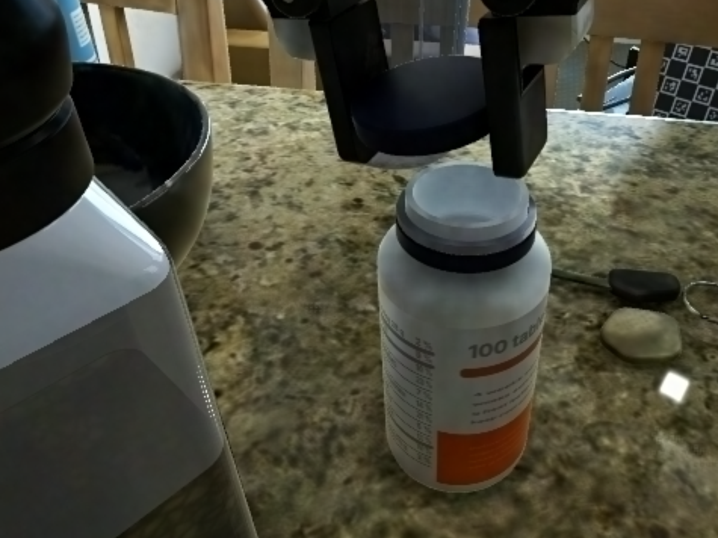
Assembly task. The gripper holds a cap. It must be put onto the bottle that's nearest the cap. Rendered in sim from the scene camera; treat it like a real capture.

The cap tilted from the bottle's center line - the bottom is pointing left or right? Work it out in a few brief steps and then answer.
Bottom at (433, 113)
10 mm back along its center line: (425, 75)
If it were straight, that would be at (433, 74)
The difference has a component of 8.0 px left
At about 4.23 px/mm, that's 8.0 / 4.23 = 1.9 mm
Its top leans asin(1.9 / 10) = 11° that way, so its bottom points right
Answer: Right

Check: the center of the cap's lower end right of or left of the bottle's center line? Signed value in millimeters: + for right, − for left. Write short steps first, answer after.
Bottom at (433, 113), bottle at (467, 191)
Gap along the axis ≈ 22.7 mm
Pushed straight on, it lands at (432, 191)
Its miss has a component of 34.5 px left
Scale that way ≈ 3.76 px/mm
Offset = 34.5 / 3.76 = 9.2 mm
Answer: -9.2

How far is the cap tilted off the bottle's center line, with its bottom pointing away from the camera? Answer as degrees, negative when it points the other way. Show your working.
If it were straight, the cap would be seen about 65° from end-on
It's seen about 62° from end-on
Its top leans 65 - 62 = 3° towards the camera, so its bottom points away from the camera
Answer: 3

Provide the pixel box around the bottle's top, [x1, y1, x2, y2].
[405, 161, 529, 227]

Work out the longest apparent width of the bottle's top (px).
125 px

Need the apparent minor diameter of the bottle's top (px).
67 px

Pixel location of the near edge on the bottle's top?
(467, 228)

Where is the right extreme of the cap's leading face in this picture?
(511, 101)

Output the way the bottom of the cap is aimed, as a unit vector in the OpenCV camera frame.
[0.18, 0.78, 0.60]

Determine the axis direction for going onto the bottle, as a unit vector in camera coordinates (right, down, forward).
[-0.02, 0.83, 0.56]
